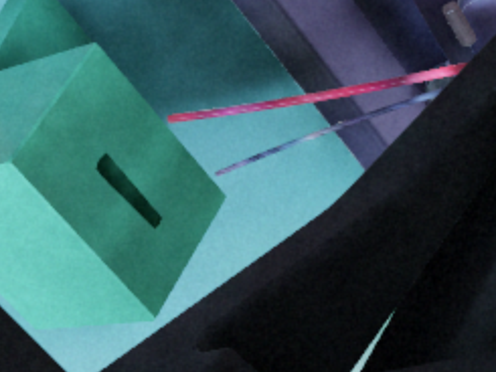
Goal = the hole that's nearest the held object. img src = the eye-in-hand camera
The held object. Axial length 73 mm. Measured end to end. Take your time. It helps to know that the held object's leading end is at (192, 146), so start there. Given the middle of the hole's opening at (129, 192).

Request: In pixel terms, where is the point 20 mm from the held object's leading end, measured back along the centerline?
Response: (298, 119)

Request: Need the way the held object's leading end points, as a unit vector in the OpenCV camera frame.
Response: [-0.73, 0.22, 0.65]

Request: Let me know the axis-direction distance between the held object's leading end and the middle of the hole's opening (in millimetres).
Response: 15.7

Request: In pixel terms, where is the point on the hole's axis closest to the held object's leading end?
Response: (200, 180)

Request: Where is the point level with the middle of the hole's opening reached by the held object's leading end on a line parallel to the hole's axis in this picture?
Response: (122, 160)

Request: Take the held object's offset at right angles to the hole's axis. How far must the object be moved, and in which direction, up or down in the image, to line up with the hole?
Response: 5.0 mm down

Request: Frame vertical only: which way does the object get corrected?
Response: Toward the bottom

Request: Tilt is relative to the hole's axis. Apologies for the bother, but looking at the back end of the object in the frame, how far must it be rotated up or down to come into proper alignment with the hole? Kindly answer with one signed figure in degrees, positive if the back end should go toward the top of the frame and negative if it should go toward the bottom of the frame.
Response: -2°

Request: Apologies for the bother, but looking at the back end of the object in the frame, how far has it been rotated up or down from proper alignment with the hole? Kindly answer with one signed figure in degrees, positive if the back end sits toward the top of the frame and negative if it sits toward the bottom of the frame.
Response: +2°

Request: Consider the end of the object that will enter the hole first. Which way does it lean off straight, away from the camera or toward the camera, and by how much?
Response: Toward the camera, 3°

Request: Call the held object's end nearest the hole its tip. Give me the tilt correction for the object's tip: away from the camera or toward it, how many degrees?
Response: Away from the camera, 3°
